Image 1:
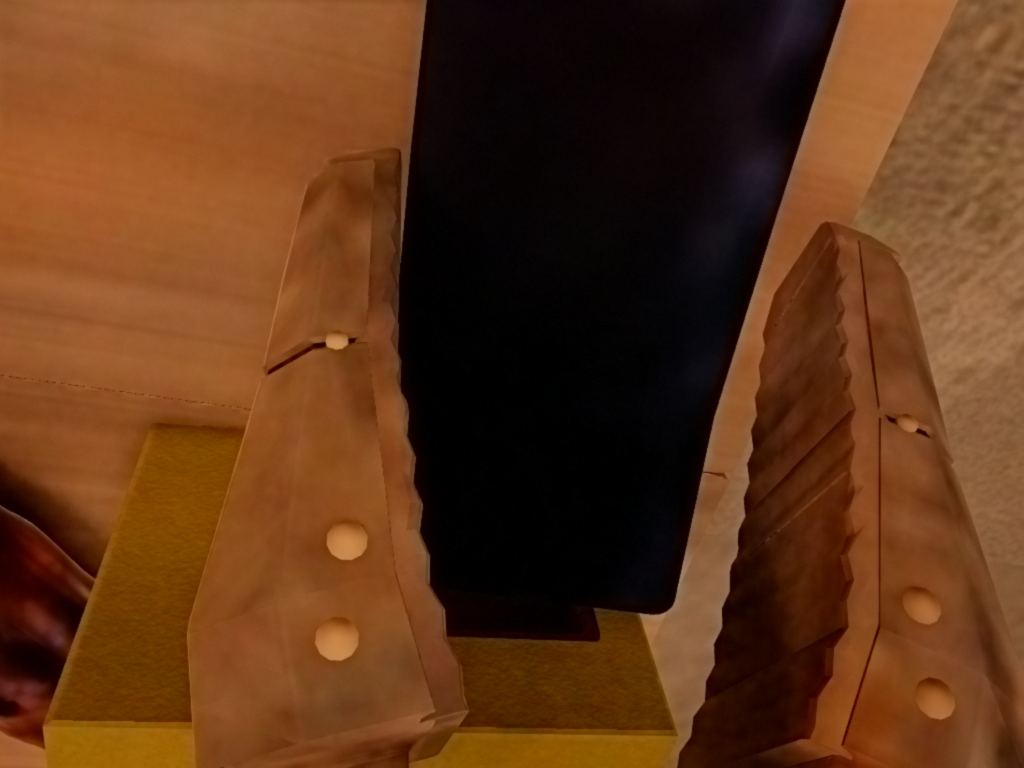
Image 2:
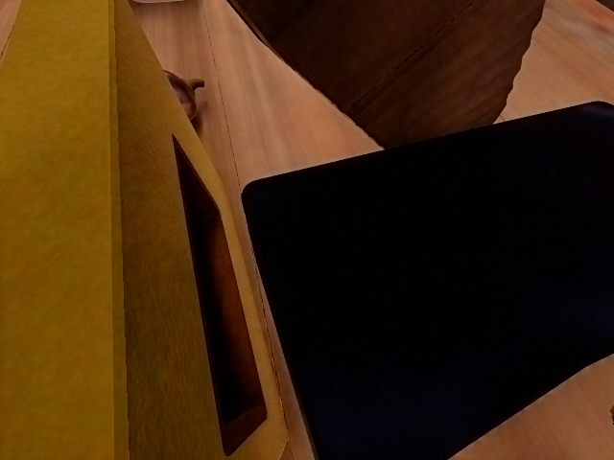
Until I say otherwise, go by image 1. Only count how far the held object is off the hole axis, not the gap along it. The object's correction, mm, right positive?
-18.3 mm

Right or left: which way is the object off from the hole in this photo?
It's off to the right.

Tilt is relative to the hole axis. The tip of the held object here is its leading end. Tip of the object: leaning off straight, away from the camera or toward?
Toward

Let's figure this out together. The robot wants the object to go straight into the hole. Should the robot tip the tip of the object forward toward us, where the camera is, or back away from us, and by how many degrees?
Back away from us, 7 degrees.

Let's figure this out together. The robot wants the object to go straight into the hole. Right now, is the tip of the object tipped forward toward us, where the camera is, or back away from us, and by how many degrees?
Forward toward us, 7 degrees.

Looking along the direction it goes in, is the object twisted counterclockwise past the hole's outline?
No.

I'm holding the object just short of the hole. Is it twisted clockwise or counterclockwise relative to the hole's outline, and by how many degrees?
Clockwise, 8 degrees.

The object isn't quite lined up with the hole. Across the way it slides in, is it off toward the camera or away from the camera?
toward

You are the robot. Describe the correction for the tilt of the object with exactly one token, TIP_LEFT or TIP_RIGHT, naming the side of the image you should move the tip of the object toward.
TIP_LEFT

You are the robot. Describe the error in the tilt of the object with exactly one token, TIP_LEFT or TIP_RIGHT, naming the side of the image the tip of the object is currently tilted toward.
TIP_RIGHT

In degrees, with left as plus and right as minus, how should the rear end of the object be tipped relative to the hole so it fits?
-2°
